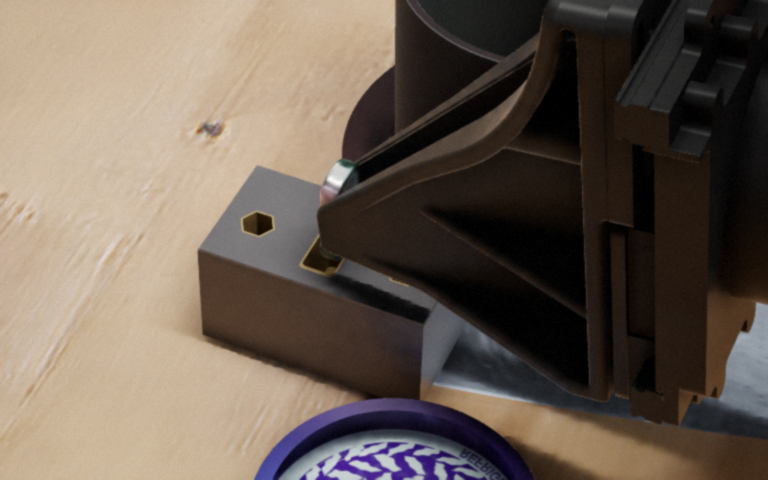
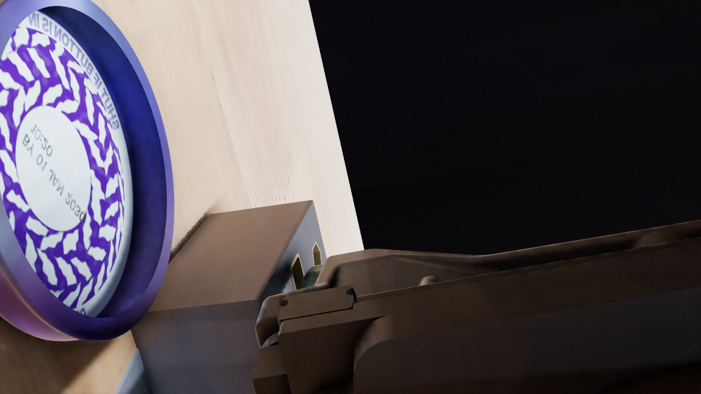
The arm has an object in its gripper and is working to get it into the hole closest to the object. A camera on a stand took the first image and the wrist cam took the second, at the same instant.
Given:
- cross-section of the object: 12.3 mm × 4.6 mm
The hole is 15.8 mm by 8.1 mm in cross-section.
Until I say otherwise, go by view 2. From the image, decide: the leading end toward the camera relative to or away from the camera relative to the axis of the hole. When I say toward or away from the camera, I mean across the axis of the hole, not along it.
Toward
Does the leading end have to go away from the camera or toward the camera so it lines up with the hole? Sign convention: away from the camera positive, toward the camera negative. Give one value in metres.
+0.0028
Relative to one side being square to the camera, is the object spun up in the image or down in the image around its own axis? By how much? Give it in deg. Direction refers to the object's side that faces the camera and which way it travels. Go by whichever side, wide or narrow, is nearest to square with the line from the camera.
Down, 24°
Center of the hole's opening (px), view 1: (330, 247)
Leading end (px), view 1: (340, 248)
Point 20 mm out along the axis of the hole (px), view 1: (331, 187)
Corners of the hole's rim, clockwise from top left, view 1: (329, 221), (359, 231), (332, 275), (301, 264)
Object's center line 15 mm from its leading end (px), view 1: (340, 203)
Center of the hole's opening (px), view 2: (302, 291)
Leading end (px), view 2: (305, 293)
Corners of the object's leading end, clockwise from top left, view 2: (302, 269), (311, 308), (307, 316), (298, 277)
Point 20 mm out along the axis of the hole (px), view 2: (381, 281)
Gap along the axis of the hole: 0.0015 m
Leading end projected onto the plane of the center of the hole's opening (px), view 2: (299, 293)
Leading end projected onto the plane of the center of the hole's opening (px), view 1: (340, 253)
